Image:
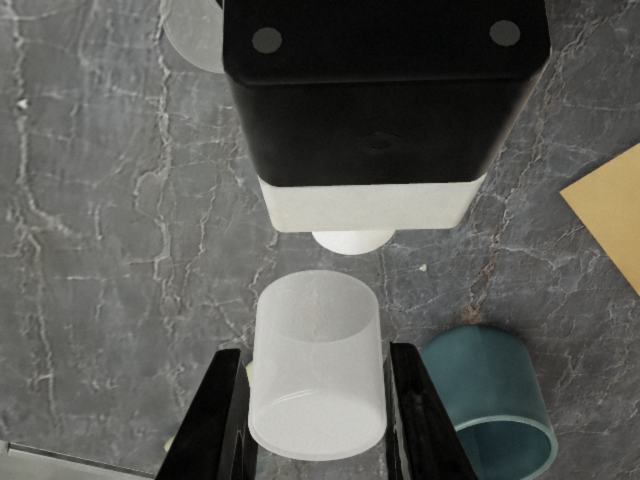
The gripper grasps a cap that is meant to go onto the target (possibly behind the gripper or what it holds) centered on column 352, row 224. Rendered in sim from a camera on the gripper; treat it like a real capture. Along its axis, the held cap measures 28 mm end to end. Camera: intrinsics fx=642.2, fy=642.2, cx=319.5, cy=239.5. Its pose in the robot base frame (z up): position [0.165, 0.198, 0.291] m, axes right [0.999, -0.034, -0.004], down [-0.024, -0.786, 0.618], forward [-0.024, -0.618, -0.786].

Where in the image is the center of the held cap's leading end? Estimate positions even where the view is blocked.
(317, 309)
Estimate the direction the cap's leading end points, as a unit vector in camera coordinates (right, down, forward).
[0.00, -0.72, 0.69]
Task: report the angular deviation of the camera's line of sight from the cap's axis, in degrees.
52°
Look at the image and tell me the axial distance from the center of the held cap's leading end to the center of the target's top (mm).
30 mm
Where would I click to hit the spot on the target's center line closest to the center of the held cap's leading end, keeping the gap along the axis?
(357, 310)
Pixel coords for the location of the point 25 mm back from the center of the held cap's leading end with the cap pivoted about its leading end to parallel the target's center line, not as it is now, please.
(317, 407)
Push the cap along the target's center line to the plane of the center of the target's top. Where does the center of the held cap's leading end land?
(318, 223)
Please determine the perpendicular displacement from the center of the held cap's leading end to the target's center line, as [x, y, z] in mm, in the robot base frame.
[8.3, -0.5, 0.0]
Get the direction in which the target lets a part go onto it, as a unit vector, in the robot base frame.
[0.00, 0.00, -1.00]
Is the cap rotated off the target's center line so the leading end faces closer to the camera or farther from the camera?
closer
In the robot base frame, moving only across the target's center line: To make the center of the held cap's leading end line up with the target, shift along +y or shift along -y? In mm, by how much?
-y, 1 mm
